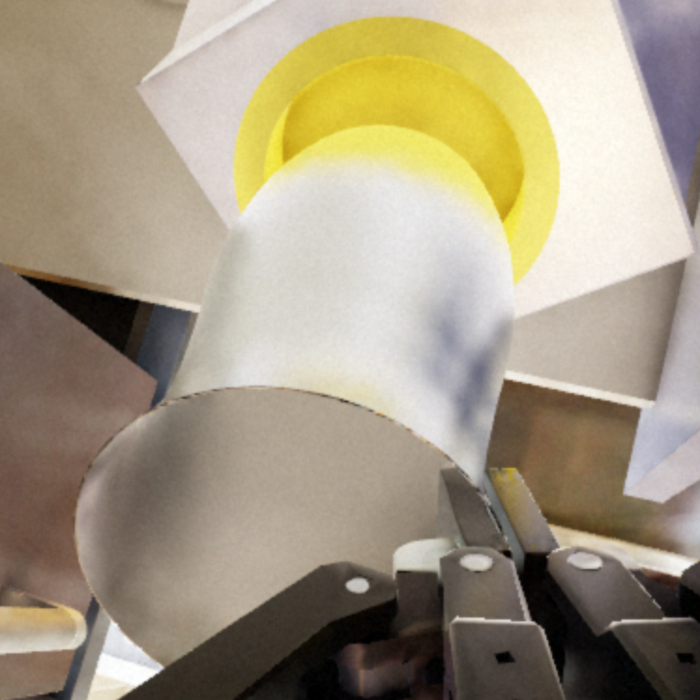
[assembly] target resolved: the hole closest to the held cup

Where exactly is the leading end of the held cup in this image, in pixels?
(379, 245)

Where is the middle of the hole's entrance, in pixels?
(391, 193)

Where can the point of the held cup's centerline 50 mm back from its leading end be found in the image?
(361, 311)

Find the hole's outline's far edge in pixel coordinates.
(360, 300)

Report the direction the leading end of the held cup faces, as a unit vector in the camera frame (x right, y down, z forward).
[0.15, -0.57, 0.81]

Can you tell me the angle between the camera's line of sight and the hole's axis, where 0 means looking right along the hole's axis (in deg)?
25°

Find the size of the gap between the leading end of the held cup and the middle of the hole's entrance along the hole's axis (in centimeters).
0.6 cm

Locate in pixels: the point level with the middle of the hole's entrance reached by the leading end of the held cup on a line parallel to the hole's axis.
(382, 236)

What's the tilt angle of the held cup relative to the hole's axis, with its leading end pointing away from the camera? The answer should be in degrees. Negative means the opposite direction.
6

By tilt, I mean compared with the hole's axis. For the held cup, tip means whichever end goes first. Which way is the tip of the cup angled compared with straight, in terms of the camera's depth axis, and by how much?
Away from the camera, 6°

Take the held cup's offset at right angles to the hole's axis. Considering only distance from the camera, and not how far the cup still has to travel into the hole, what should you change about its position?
Move it closer to the camera

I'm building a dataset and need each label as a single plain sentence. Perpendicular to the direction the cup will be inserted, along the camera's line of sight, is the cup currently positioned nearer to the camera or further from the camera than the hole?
It is positioned further from the camera.

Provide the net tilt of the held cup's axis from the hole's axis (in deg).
6°
